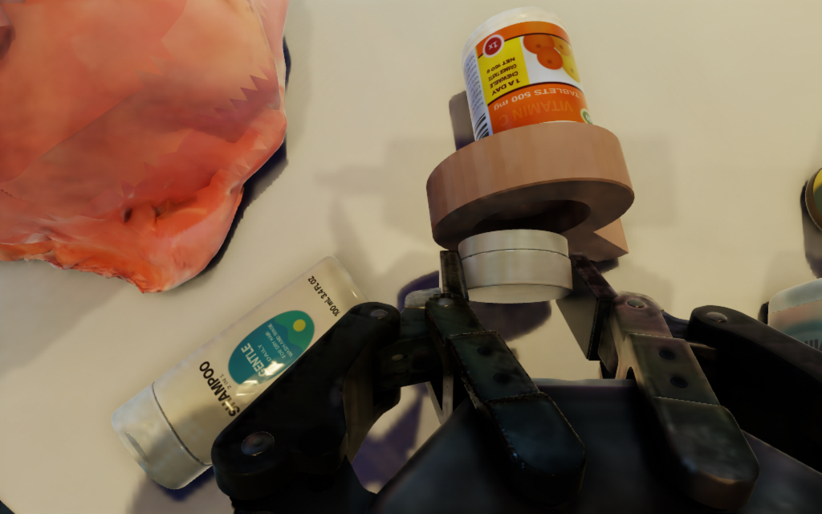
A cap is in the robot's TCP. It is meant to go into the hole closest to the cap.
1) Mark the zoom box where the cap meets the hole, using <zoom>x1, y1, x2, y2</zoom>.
<zoom>390, 150, 680, 440</zoom>
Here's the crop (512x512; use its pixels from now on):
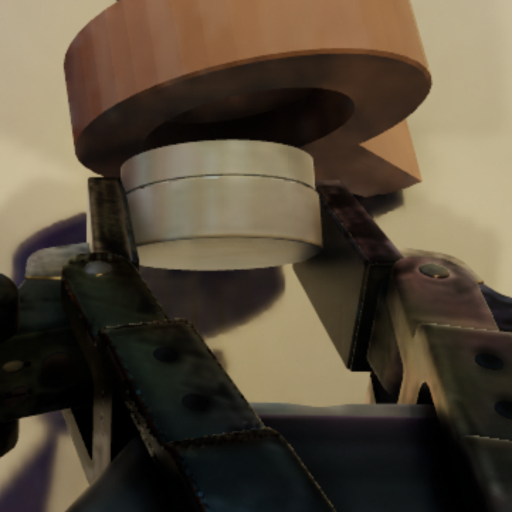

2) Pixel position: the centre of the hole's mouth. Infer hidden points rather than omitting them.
[246, 131]

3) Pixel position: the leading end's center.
[214, 168]

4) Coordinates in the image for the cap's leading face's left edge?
[121, 174]

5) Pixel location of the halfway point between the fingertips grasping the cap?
[207, 220]

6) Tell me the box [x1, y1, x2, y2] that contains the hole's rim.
[143, 87, 354, 165]

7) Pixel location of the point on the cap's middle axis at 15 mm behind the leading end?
[217, 241]

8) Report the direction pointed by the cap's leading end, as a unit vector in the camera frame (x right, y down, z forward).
[0.01, -0.97, 0.25]

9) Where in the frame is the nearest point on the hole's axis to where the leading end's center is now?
[253, 167]

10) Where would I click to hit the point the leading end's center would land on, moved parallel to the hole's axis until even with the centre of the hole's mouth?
[207, 131]

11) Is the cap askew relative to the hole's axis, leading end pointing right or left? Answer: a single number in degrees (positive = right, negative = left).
7.6

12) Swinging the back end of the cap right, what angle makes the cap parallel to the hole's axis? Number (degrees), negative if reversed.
7.6

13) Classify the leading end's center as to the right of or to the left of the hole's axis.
Left

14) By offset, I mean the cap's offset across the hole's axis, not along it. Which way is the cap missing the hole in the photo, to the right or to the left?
It's missing it to the left.

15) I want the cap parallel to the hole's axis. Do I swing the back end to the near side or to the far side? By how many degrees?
Near side, 0.5 degrees

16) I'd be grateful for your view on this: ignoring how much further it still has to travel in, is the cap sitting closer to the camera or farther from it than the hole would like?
closer

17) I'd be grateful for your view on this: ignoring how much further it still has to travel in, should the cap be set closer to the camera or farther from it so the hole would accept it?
farther
